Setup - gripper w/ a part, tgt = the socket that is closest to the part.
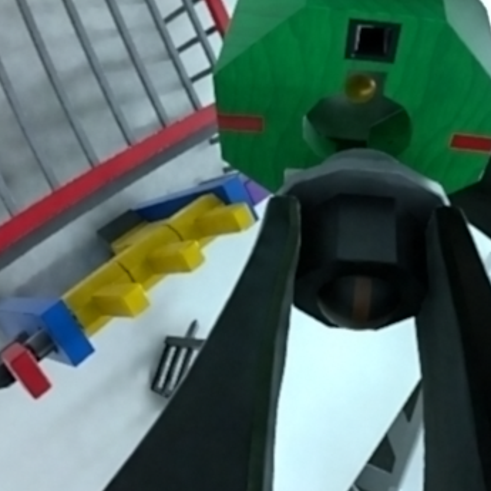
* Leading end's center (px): (361, 181)
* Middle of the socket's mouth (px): (358, 130)
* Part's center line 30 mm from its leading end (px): (359, 290)
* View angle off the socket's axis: 46 degrees
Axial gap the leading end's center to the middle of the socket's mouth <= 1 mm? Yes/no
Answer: No
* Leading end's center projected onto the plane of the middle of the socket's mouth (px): (361, 154)
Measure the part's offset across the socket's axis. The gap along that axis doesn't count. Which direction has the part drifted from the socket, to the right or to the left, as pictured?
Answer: It has drifted to the right.
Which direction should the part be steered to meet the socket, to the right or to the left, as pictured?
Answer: It should be steered to the left.
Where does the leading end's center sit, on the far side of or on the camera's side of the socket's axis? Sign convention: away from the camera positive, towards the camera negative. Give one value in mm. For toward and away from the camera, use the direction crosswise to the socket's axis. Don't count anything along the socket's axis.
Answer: +8
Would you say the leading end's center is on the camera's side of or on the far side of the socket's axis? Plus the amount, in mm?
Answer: Far side, 8 mm
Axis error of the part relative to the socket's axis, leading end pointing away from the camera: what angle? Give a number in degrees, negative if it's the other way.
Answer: +4
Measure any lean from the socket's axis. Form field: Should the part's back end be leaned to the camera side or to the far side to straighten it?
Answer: The back end should be leaned 4° to the far side.
